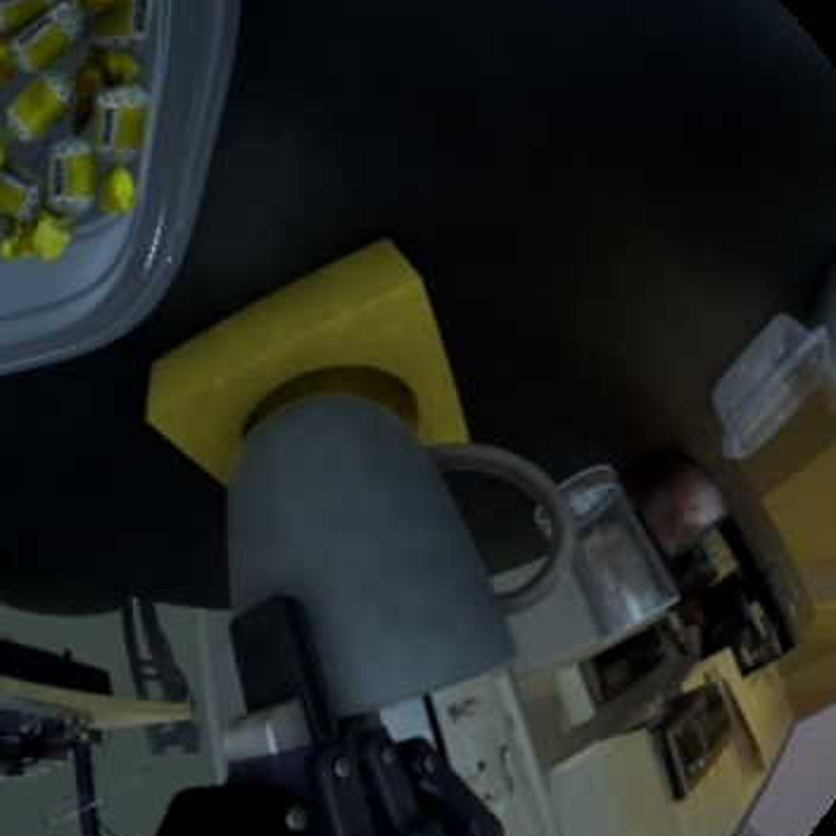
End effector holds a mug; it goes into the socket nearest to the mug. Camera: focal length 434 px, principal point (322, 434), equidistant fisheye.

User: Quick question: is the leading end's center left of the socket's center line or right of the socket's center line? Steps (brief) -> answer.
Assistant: Leading end at (318, 446), socket at (332, 437)
Gap along the axis ≈ 4.4 mm
Pushed straight in, it lands at (316, 438)
Its miss has a component of 15.9 px left
Scale that way ≈ 2.33 px/mm
Offset = 15.9 / 2.33 = 6.8 mm
Answer: left
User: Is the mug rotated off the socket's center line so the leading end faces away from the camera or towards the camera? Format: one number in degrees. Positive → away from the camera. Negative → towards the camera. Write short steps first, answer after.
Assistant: If it were straight, the mug would be seen about 51° from end-on
It's seen about 55° from end-on
Its rear end leans 55 - 51 = 4° away from the camera, so its leading end points towards the camera
Answer: -4
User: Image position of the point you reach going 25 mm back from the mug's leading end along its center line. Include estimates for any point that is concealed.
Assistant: (332, 496)
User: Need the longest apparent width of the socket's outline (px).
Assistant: 182
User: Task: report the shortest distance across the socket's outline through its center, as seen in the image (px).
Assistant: 119
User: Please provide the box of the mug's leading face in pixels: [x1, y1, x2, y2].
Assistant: [242, 391, 391, 488]
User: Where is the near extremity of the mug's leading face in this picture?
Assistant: (303, 396)
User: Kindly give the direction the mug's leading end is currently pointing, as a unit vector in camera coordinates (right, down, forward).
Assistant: [-0.22, -0.77, 0.60]
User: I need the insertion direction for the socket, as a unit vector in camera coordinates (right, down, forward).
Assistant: [-0.20, -0.74, 0.64]
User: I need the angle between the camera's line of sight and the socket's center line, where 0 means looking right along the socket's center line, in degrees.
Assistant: 51
